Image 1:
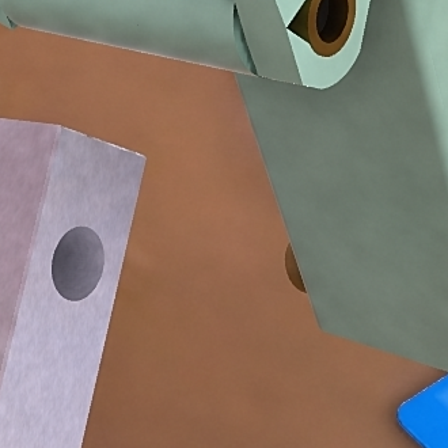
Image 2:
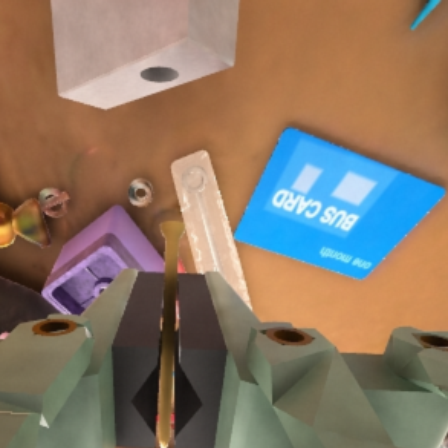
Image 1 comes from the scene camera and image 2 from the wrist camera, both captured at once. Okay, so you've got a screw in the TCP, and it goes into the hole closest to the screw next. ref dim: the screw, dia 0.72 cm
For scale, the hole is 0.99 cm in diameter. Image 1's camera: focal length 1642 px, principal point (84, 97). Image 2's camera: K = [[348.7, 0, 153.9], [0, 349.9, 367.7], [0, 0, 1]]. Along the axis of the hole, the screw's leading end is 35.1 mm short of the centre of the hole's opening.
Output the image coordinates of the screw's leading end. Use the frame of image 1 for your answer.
(307, 262)

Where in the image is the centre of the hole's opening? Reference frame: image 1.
(78, 263)

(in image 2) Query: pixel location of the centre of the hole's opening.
(159, 74)

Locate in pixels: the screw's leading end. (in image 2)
(173, 224)

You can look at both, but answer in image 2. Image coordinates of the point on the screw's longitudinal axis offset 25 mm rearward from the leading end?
(169, 314)

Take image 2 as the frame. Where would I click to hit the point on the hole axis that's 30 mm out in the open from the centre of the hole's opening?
(157, 205)

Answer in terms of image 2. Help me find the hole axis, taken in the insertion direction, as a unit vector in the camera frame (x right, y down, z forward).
[0.01, -0.93, -0.38]

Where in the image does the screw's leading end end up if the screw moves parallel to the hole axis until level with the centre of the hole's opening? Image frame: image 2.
(177, 69)

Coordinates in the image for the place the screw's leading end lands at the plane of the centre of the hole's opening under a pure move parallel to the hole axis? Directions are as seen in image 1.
(91, 225)

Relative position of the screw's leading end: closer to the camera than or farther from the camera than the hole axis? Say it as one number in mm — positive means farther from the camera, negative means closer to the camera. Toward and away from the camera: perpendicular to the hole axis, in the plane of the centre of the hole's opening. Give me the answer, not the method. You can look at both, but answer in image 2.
-3.1

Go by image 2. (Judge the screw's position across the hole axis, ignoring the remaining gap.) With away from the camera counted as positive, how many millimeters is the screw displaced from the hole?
-3.1 mm

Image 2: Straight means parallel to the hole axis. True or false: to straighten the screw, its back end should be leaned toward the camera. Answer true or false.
false

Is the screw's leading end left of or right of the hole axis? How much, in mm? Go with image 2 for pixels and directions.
4.4 mm right

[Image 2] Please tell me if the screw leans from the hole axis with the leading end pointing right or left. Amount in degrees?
1.1° right
